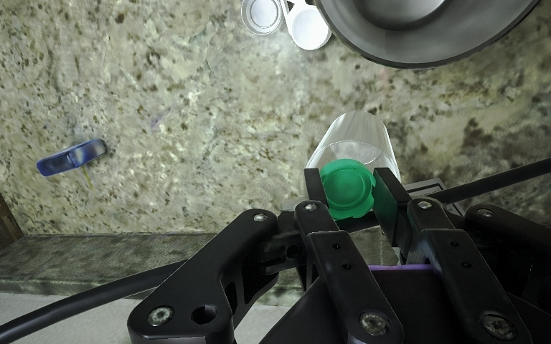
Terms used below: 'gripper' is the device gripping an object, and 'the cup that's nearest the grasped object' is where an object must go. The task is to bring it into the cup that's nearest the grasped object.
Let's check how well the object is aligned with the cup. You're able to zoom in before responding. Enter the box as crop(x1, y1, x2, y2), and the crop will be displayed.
crop(220, 70, 420, 270)
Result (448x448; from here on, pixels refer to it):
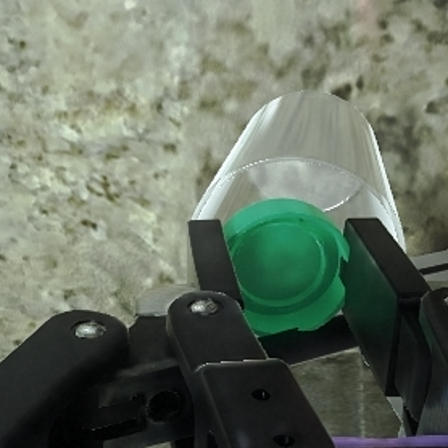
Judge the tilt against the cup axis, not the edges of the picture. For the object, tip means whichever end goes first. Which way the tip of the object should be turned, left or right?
It should be turned to the right.
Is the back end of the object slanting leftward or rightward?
It slants rightward.
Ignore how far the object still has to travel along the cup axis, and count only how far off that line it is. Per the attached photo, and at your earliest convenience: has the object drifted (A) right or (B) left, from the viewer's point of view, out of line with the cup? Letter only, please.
B
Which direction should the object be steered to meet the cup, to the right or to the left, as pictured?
It should be steered to the right.
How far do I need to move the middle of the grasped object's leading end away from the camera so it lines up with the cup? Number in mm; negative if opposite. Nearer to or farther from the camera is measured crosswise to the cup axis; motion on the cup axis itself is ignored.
7.2
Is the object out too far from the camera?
No
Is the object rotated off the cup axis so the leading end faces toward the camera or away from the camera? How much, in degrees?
Away, 4 degrees
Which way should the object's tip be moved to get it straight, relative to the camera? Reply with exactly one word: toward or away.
toward
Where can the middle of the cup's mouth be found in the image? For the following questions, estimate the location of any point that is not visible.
(291, 257)
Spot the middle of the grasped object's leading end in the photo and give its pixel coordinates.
(276, 259)
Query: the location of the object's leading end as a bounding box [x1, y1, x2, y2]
[209, 196, 344, 318]
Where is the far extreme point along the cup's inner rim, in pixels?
(277, 341)
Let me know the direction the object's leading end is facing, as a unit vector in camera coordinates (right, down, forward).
[0.01, -0.38, 0.92]
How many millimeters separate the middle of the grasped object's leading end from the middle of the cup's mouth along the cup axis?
16.3 mm
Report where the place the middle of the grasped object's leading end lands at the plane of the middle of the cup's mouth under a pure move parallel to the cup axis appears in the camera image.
(282, 229)
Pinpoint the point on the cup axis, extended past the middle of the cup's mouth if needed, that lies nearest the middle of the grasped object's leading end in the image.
(286, 289)
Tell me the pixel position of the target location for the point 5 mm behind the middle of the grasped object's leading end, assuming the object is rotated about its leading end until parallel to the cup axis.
(274, 269)
